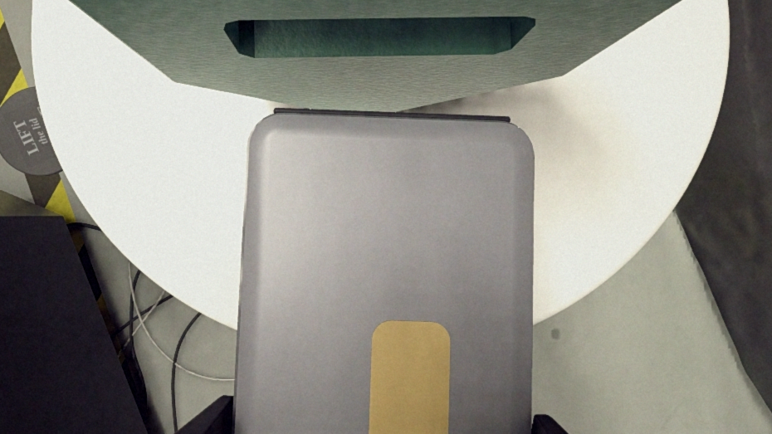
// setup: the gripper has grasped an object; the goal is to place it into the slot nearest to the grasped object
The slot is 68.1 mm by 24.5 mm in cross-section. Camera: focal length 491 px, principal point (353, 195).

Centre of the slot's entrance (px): (378, 39)
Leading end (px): (389, 118)
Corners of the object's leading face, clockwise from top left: (269, 105), (515, 115), (495, 129), (279, 121)
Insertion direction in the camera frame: [-0.02, -1.00, 0.04]
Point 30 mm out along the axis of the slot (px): (381, 167)
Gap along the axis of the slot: 18.5 mm
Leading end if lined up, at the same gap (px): (380, 118)
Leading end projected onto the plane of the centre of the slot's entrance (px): (387, 39)
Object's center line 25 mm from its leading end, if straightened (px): (392, 226)

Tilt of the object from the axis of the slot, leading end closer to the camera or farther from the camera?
Farther

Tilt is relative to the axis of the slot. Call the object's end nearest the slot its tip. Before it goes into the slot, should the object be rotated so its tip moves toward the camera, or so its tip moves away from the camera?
It should be rotated so its tip moves toward the camera.

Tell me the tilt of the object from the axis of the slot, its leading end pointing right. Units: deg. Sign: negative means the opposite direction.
3

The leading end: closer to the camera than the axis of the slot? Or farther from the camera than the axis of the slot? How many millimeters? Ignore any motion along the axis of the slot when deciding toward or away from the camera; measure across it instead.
0.7 mm farther
